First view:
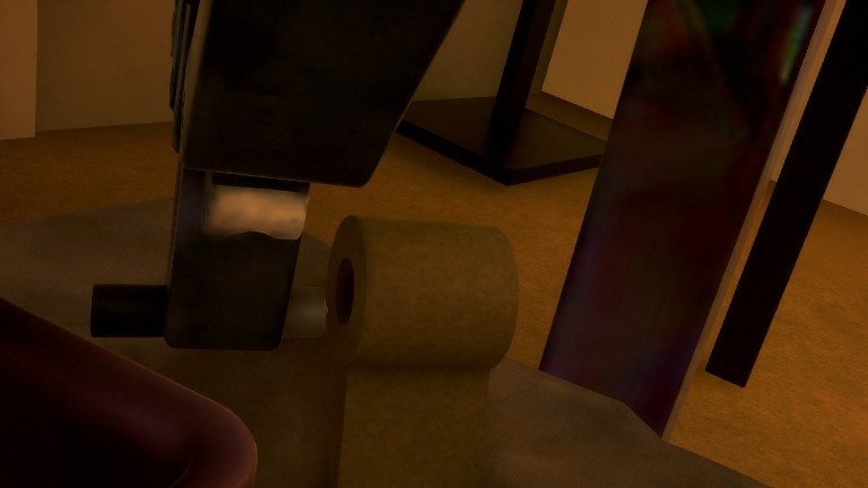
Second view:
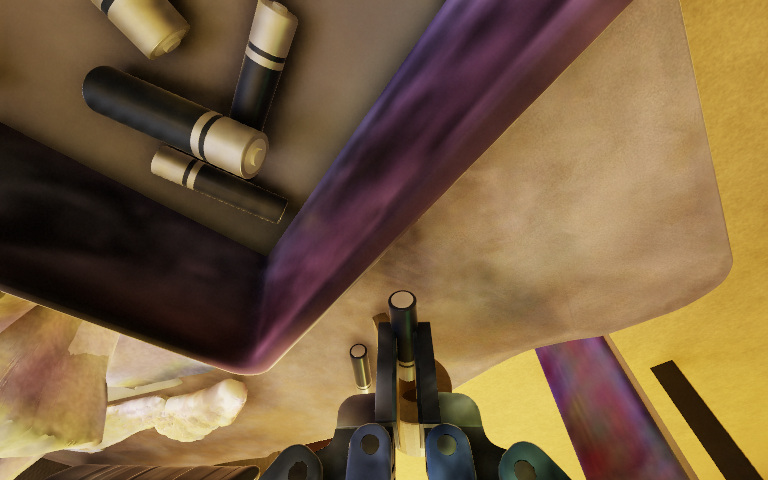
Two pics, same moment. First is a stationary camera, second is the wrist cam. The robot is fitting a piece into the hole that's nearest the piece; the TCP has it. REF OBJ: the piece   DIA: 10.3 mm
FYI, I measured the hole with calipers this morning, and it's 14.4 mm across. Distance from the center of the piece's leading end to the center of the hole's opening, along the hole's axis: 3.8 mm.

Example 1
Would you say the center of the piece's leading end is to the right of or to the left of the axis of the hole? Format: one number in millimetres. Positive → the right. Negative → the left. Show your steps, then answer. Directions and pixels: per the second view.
Leading end at [408, 371], hole at [414, 384]
Gap along the axis ≈ 3.8 mm
Pushed straight in, it lands at [408, 376]
Its miss has a component of 4.7 px to the left
Scale that way ≈ 2.32 px/mm
Offset = 4.7 / 2.32 = 2.0 mm
Answer: -2.0

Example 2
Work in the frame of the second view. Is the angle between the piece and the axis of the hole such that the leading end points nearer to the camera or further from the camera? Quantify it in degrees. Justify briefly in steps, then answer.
If it were straight, the piece would be seen about 31° from end-on
It's seen about 32° from end-on
Its back end leans 32 - 31 = 1° further from the camera, so its leading end points nearer to the camera
Answer: 1° nearer

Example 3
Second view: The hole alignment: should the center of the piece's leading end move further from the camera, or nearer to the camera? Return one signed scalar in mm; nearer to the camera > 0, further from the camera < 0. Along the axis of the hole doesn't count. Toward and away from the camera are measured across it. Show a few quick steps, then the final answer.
The second view: leading end at [408, 371], hole at [414, 384]
The first view: leading end at [325, 312], hole at [344, 291]
Let g be the gap along the axis, d the offset away from the second view's camera, and s the offset to the right in the second view
s ≈ -2.0 mm
In the second view it looks 5.2 mm out along the axis: 0.48 g + 0.88 d + 0.01 s = 5.2
In the first view it looks 3.7 mm out along the axis: 0.96 g + 0.12 d + 0.24 s = 3.7
Solving: g = 3.9 mm, d = 3.8 mm
Answer: 3.8

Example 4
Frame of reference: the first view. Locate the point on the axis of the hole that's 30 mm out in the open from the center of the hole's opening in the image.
[194, 285]

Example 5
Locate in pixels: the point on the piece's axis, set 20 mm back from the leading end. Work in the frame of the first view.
[225, 311]

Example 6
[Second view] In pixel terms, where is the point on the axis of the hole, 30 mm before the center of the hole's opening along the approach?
[411, 342]

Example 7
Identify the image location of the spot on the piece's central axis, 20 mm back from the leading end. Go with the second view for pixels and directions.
[405, 342]

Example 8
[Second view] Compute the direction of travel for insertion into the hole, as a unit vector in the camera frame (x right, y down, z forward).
[0.09, 0.79, 0.61]

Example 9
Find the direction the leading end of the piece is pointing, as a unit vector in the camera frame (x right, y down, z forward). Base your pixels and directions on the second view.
[0.09, 0.81, 0.59]

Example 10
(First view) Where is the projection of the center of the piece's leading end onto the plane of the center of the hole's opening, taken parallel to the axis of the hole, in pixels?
[343, 312]

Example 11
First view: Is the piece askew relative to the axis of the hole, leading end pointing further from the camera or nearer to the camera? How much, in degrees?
1° nearer

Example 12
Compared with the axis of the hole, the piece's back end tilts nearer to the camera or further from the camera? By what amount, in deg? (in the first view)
1° further

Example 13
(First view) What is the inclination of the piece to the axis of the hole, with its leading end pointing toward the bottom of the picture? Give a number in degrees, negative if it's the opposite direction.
-1
